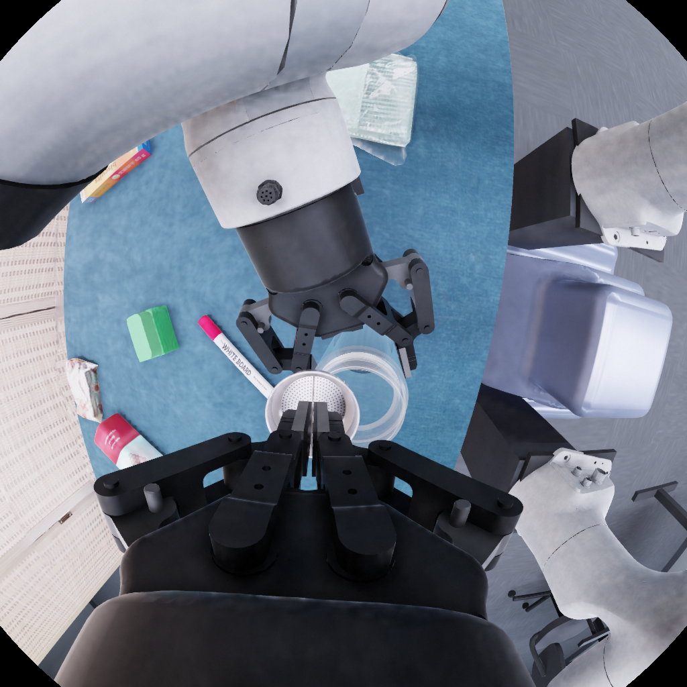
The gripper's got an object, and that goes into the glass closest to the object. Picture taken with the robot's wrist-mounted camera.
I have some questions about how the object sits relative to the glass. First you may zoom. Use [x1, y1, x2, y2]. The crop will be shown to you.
[210, 220, 520, 530]
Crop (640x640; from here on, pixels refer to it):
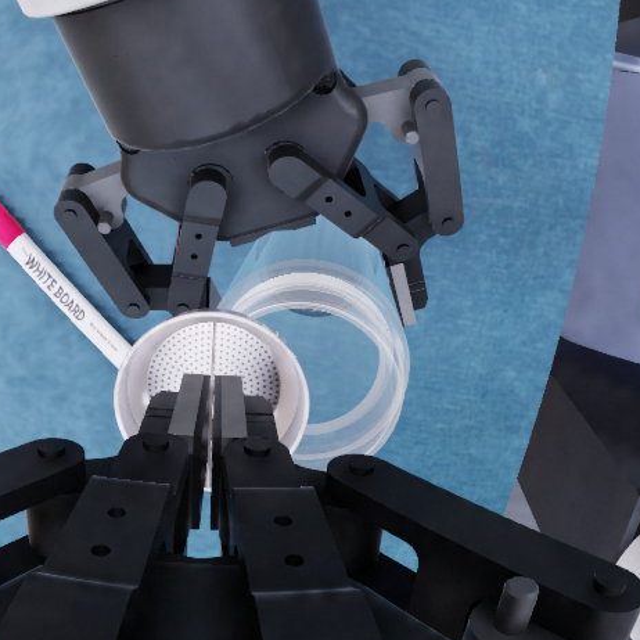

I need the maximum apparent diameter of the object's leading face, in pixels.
150

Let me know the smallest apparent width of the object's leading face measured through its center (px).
138

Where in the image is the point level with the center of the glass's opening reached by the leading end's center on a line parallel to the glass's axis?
(221, 368)

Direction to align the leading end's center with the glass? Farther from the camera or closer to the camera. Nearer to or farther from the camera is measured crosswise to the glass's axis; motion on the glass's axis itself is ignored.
Farther

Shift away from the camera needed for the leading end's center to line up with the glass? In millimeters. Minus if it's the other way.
+1.9

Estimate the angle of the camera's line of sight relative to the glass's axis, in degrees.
26

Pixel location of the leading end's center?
(213, 386)

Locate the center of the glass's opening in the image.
(300, 396)

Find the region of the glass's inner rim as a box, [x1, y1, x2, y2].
[209, 310, 392, 473]

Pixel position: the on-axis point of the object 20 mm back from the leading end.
(209, 415)

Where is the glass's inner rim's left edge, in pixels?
(211, 371)

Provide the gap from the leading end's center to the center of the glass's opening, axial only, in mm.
12.9

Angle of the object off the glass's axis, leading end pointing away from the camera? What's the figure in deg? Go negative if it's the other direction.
+6

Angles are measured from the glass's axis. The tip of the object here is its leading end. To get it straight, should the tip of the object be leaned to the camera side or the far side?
Lean it 6° to the camera side.

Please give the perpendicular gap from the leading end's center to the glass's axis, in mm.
25.2
